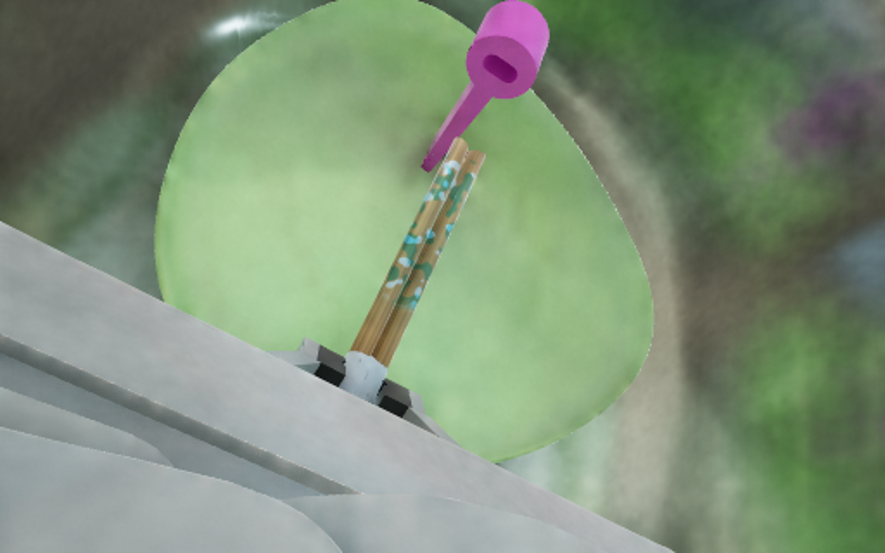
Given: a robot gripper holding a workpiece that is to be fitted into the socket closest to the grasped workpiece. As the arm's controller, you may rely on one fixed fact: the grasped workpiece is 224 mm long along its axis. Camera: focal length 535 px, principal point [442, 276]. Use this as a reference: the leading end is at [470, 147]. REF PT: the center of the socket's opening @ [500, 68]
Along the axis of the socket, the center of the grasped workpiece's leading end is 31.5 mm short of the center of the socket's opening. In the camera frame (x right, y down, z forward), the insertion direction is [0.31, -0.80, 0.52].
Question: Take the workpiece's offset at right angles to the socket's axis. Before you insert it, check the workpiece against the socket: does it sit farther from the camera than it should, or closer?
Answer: Farther
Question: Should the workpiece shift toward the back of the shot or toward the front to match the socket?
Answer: Toward the front
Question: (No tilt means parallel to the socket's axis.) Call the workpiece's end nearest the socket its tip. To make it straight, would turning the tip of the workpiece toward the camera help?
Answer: No
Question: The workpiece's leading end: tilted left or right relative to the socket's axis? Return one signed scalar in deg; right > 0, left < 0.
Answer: 2.4
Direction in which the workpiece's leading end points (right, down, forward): [0.38, -0.84, 0.38]
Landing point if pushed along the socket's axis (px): [491, 95]
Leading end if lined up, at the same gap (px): [478, 121]
